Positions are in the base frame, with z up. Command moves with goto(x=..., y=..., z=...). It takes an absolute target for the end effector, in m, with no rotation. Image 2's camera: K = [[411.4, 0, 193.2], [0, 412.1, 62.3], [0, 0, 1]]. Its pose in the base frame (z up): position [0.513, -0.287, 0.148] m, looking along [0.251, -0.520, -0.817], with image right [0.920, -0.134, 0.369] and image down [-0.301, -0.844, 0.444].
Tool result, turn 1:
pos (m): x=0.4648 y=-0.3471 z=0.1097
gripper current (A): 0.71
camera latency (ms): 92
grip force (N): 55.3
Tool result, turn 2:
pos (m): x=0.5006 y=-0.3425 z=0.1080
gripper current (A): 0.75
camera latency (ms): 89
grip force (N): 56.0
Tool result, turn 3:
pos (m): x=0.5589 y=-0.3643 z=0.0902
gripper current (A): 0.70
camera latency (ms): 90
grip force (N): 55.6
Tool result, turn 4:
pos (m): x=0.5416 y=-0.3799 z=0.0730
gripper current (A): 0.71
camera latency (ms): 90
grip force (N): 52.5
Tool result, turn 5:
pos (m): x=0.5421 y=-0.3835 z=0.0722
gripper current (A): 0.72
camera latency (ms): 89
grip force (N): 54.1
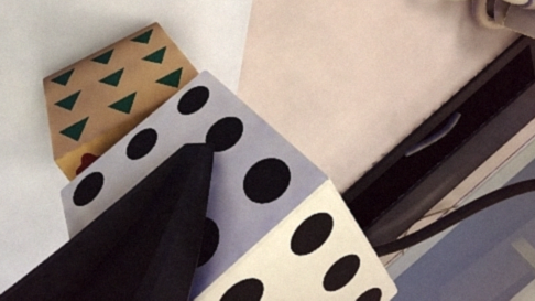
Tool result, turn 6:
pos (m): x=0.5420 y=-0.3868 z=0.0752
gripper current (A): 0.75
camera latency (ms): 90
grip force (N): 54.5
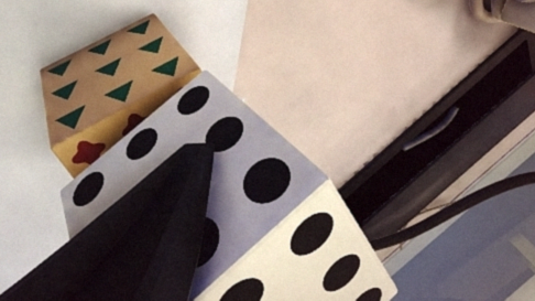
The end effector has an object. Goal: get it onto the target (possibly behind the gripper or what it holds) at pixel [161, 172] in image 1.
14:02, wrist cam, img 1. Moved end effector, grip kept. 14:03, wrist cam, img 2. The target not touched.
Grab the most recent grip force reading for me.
54.5 N
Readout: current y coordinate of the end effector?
-0.3868
